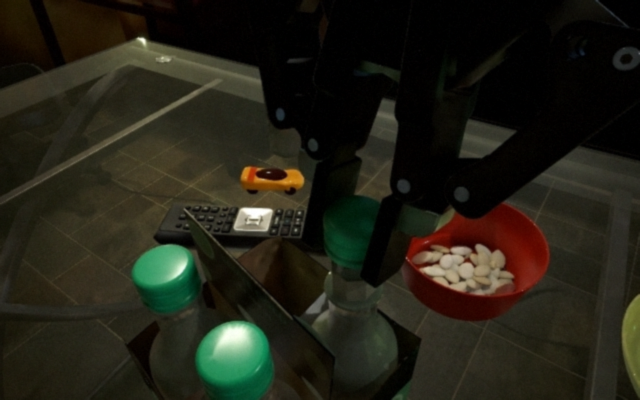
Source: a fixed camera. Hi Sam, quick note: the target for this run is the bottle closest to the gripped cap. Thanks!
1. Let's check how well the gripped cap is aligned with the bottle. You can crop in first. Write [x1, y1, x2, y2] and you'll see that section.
[300, 190, 430, 320]
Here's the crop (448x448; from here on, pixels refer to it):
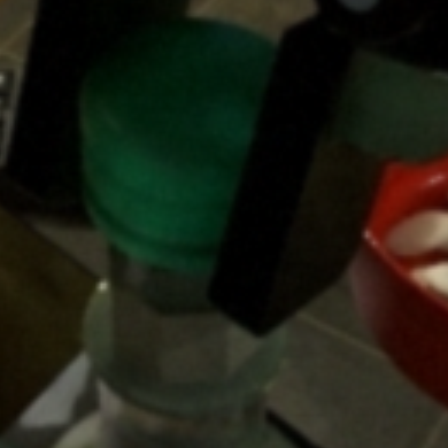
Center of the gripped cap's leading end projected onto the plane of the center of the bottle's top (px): (190, 254)
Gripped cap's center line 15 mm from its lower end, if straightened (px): (195, 95)
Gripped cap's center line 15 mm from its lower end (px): (195, 96)
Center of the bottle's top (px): (187, 252)
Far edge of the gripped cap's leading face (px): (194, 112)
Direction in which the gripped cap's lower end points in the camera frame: [0.03, 0.75, 0.66]
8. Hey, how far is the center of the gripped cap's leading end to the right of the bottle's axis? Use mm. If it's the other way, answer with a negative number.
0.3
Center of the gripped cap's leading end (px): (192, 188)
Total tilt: 1 degree
